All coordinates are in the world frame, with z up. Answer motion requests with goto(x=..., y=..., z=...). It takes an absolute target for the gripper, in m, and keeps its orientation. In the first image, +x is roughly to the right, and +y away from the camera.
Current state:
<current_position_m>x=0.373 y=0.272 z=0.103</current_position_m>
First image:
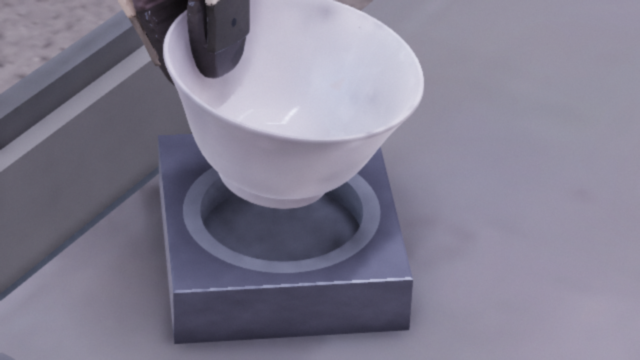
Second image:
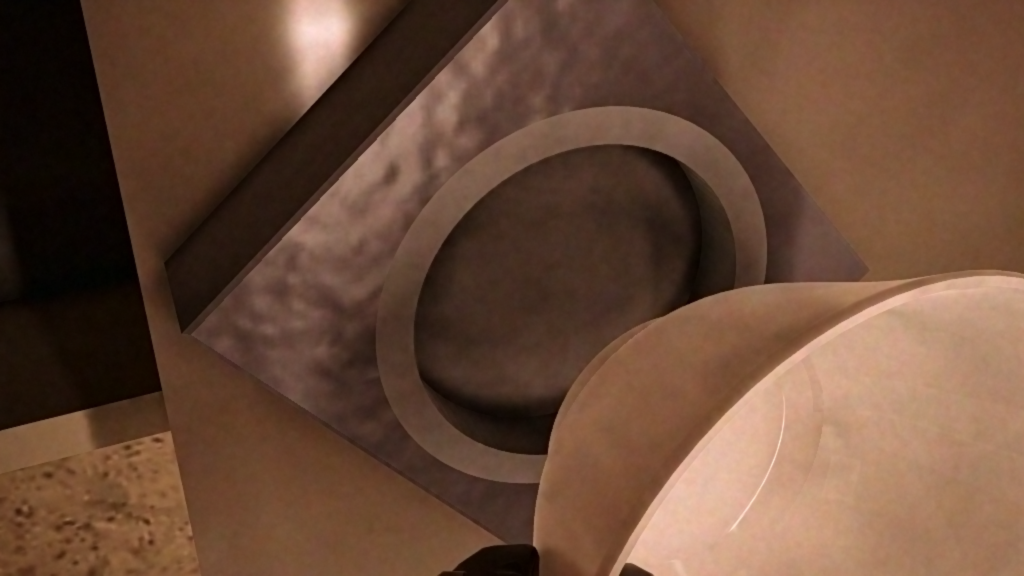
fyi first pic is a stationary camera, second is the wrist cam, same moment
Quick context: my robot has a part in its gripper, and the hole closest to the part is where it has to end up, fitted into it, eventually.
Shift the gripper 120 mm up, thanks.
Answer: goto(x=0.373, y=0.272, z=0.223)

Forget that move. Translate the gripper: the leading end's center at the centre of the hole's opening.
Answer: goto(x=0.376, y=0.286, z=0.070)
